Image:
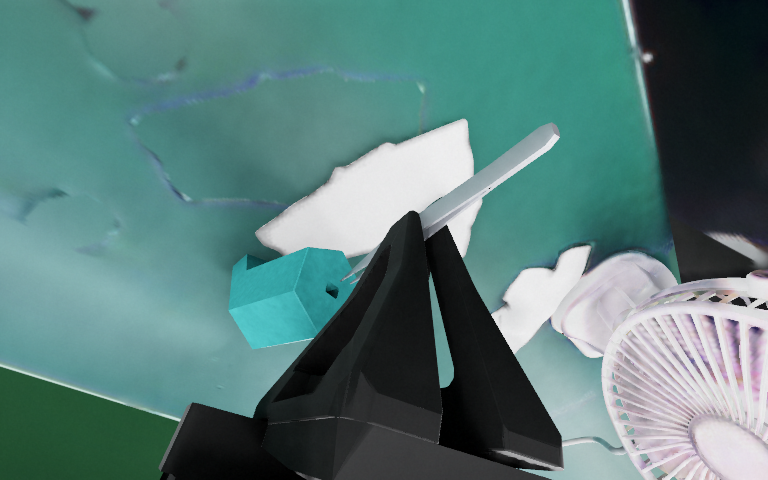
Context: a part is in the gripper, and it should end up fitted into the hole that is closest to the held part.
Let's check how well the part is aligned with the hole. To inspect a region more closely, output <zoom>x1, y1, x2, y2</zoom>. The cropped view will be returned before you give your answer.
<zoom>290, 210, 400, 320</zoom>
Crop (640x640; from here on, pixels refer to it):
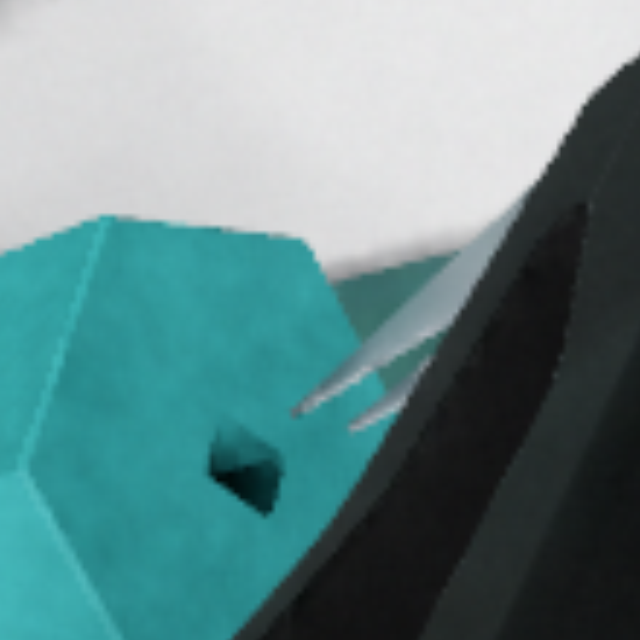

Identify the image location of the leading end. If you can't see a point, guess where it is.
(322, 421)

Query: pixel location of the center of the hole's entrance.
(246, 465)

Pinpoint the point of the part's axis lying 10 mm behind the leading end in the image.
(378, 380)

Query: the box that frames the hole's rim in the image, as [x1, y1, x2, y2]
[203, 409, 286, 521]

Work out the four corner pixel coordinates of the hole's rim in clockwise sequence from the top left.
(221, 409), (286, 457), (270, 521), (203, 473)

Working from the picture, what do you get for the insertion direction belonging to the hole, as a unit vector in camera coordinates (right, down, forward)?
[-0.80, 0.28, 0.53]

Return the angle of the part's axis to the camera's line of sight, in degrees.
33

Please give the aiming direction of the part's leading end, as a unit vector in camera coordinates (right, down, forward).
[-0.53, 0.41, 0.74]

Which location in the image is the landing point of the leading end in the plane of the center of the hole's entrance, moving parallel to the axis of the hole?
(296, 429)

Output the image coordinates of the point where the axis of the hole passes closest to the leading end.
(273, 458)

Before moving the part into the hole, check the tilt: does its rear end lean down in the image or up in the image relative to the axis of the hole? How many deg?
11° up

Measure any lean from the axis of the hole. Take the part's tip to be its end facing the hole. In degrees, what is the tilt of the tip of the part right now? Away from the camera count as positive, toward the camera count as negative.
+19°

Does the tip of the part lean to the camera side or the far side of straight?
It leans to the far side, by 19°.

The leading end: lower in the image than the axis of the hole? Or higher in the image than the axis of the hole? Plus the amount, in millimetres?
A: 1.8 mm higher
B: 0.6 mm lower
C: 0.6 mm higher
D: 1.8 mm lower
A

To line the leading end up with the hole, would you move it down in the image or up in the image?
down

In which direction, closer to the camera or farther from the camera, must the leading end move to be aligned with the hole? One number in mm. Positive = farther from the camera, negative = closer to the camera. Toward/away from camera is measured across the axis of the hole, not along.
-7.0

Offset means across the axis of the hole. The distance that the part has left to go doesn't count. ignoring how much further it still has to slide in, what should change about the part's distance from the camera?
make it closer

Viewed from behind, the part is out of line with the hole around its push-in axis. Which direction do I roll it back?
Clockwise

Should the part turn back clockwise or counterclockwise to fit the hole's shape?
clockwise
